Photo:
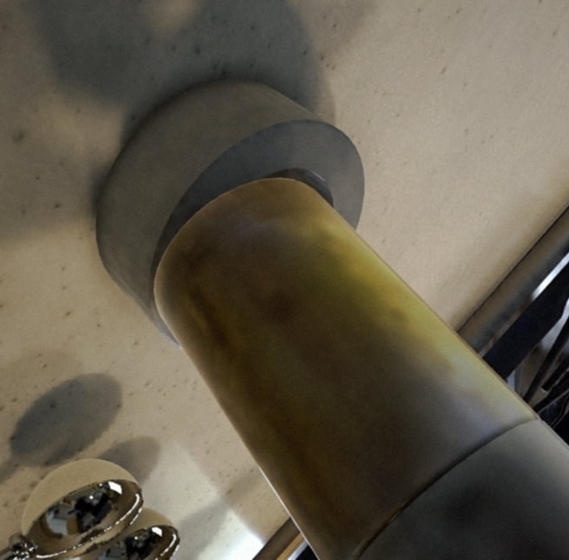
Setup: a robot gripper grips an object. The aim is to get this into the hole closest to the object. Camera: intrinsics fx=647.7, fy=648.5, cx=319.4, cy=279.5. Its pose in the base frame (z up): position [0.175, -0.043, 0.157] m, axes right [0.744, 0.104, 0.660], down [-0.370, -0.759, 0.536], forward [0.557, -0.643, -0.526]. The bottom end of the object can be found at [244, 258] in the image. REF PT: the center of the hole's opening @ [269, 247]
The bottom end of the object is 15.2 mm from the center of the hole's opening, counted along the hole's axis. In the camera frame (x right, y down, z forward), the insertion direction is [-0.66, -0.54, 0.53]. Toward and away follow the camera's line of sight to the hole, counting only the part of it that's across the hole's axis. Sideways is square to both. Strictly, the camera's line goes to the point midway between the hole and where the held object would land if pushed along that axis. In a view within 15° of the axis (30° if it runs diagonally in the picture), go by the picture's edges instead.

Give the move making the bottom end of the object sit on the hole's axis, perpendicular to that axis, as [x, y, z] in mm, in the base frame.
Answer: [22.3, -15.2, 0.0]
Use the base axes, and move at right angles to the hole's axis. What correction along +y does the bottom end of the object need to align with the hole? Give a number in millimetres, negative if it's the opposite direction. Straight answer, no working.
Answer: -15.2
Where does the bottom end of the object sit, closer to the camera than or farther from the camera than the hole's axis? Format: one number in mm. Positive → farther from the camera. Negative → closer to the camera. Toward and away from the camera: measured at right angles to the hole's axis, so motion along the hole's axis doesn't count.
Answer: -25.8
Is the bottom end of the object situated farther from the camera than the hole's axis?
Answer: no
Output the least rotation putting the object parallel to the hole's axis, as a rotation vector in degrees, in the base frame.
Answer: [-5, 6, 0]
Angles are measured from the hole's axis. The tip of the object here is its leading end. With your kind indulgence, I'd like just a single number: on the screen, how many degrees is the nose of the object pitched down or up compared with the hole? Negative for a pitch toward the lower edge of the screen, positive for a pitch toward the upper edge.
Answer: +8.0°
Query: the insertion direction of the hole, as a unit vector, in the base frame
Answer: [0.00, 0.00, -1.00]
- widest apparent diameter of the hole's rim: 174 px
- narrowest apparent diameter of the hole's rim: 106 px
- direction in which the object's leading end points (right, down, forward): [-0.56, -0.64, 0.53]
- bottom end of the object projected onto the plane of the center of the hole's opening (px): [214, 232]
